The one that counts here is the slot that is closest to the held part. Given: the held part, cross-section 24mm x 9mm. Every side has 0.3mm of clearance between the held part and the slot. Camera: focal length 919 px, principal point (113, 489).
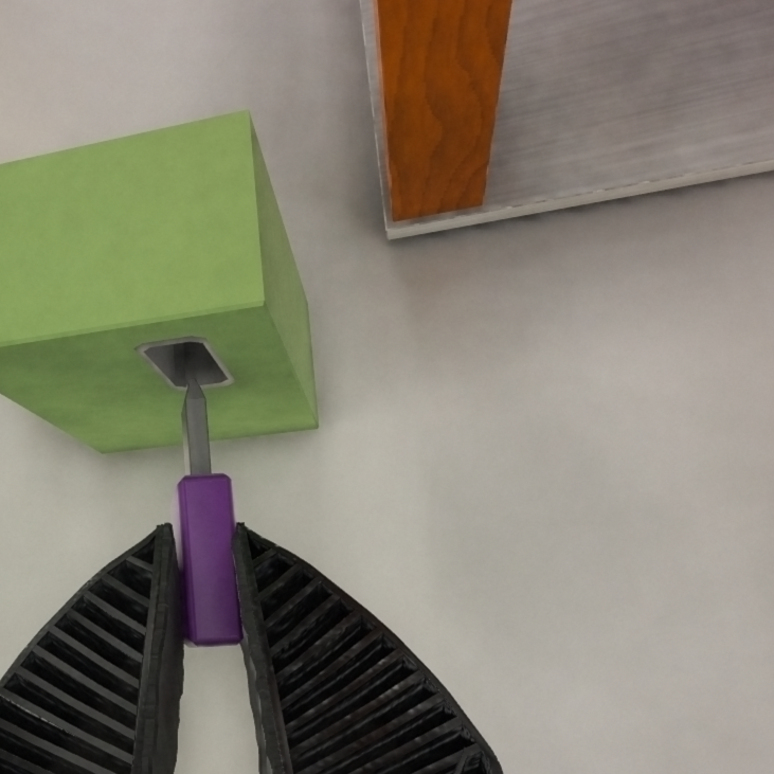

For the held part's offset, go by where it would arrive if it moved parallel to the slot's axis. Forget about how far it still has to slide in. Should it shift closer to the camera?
Yes
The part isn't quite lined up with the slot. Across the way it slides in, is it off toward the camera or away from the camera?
away
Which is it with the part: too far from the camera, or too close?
Too far from the camera, 5.6 mm.
